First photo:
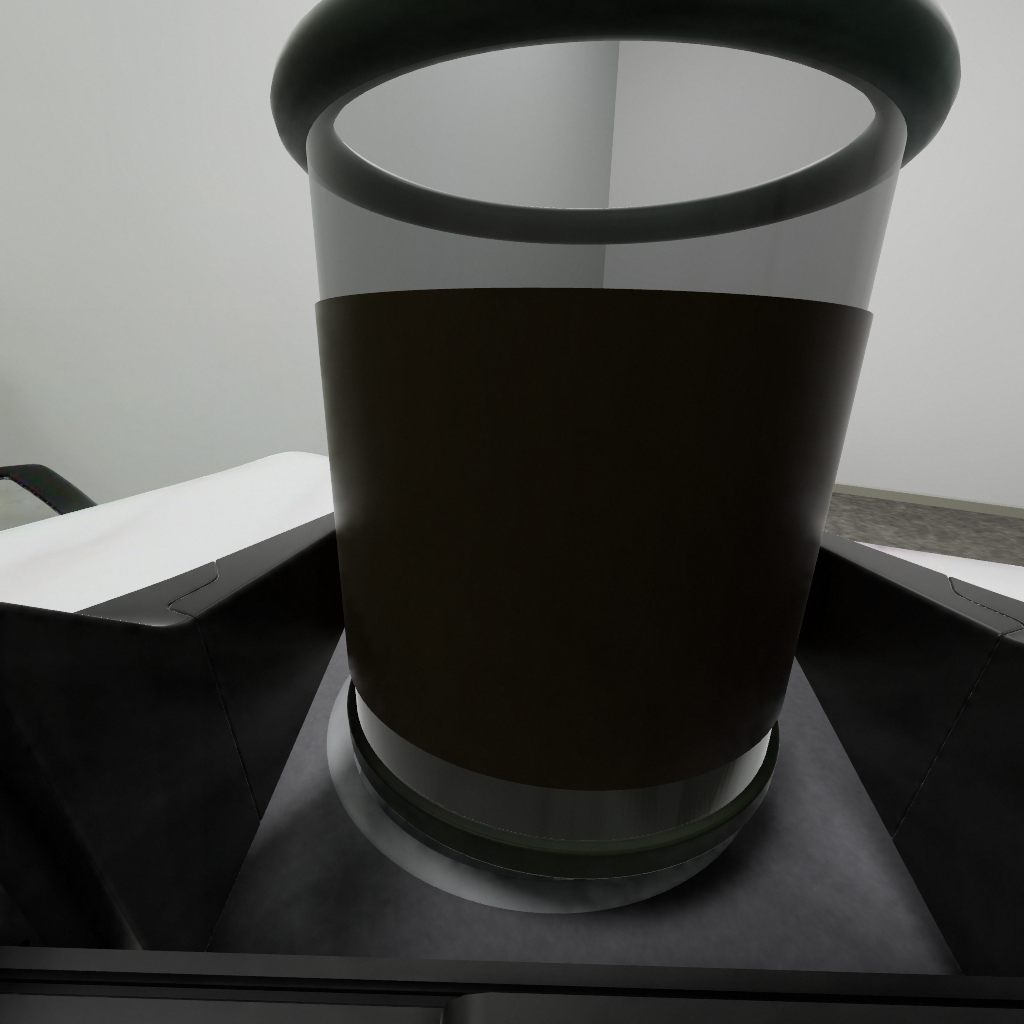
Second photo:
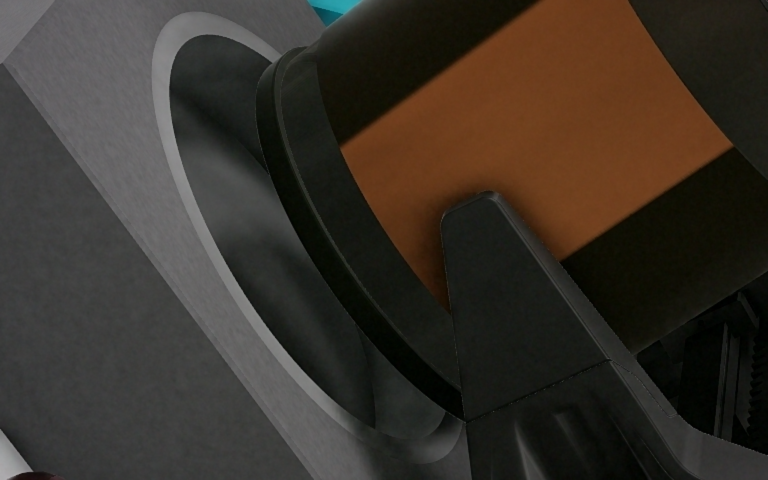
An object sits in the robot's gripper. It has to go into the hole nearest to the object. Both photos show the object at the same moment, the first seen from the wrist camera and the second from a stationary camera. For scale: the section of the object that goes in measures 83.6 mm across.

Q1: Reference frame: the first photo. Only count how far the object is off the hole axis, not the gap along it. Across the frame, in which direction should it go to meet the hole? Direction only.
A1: left
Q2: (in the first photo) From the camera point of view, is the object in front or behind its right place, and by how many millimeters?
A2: In front, 11.1 mm
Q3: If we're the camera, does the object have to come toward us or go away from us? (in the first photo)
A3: away from us
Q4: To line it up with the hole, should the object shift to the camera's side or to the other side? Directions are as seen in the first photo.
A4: the other side
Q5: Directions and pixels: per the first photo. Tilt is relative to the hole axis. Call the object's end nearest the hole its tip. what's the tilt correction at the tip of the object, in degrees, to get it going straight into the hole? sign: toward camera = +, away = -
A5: -4°
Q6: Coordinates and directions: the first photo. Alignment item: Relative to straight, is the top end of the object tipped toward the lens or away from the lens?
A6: The top end is tipped 4° away from the lens.
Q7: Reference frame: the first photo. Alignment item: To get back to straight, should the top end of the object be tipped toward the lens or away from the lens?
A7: The top end should be tipped 4° toward the lens.
